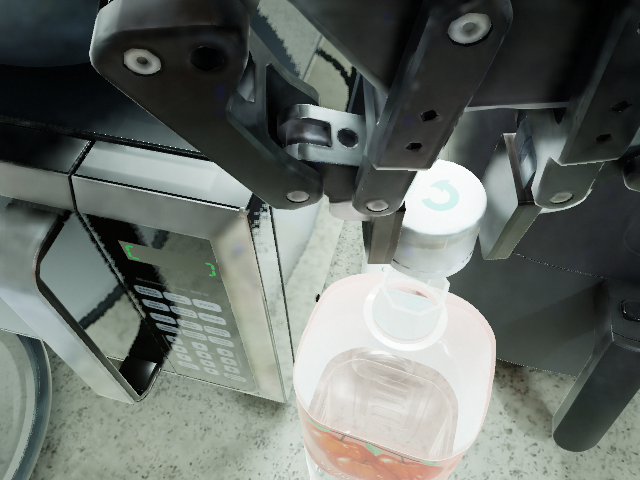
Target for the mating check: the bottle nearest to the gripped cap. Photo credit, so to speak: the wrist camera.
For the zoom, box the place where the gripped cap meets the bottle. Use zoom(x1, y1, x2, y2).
zoom(330, 170, 530, 370)
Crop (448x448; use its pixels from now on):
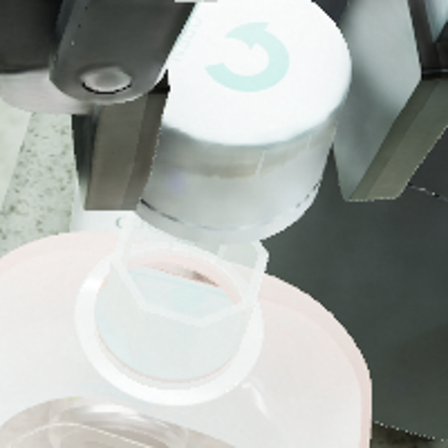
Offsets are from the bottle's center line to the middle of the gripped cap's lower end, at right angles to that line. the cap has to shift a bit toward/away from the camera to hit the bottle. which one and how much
toward, 1.6 mm
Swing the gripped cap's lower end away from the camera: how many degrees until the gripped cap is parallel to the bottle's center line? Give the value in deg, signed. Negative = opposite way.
-1
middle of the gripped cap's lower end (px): (212, 156)
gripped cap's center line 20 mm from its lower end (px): (230, 68)
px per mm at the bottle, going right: 6.3
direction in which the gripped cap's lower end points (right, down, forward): [0.04, 0.58, 0.82]
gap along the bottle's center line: 25.5 mm
